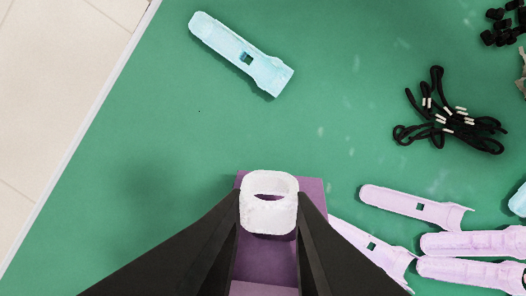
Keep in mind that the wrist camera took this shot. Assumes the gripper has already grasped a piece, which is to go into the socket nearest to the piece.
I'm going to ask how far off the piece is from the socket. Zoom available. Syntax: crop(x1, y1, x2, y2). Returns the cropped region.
crop(210, 150, 350, 290)
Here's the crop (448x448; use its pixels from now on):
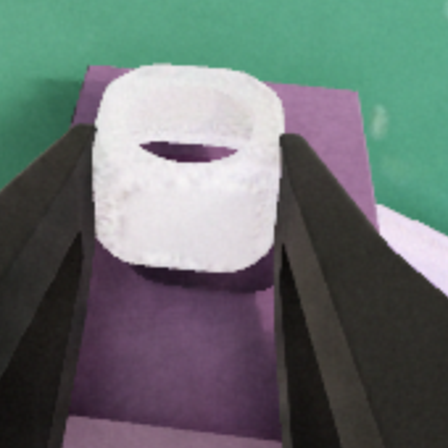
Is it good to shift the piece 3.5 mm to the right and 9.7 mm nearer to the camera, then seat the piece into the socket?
No. That move goes the wrong way. Shift the piece 3.5 mm to the right and 9.7 mm further from the camera. Then push it straight in.
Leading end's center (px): (186, 197)
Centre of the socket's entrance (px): (206, 217)
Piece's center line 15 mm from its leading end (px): (189, 120)
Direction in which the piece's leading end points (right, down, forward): [-0.02, 0.85, 0.52]
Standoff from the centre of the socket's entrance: 14.2 mm
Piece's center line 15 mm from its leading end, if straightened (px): (193, 121)
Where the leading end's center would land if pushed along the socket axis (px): (180, 261)
